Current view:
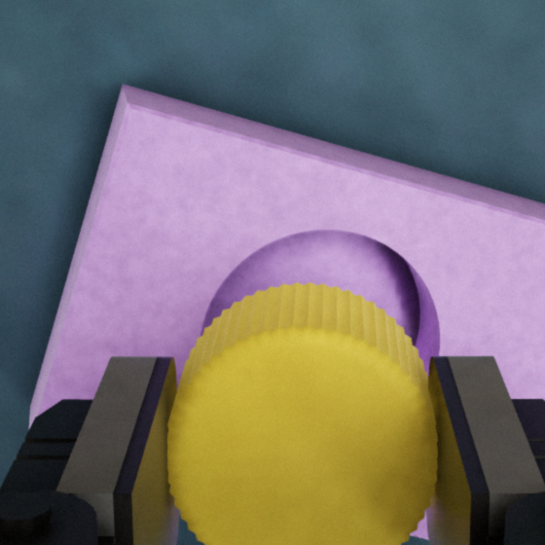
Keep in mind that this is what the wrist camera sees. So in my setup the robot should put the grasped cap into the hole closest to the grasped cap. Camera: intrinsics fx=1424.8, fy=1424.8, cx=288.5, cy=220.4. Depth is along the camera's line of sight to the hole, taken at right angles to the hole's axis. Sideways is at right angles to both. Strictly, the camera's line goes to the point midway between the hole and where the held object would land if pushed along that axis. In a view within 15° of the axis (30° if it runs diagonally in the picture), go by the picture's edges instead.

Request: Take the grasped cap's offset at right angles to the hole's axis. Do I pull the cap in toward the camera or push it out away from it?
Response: Push it out away from the camera, 3.2 mm.
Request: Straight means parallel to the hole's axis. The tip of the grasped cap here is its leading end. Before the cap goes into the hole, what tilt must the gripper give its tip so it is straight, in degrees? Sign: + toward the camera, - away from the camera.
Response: +6°
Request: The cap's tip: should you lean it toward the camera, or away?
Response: toward
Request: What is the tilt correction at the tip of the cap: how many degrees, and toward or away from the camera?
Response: 6° toward the camera
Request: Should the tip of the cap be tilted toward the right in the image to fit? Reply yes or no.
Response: no
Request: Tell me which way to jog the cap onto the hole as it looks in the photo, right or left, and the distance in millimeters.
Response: Right, 4.8 millimeters
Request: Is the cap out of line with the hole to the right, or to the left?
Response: left
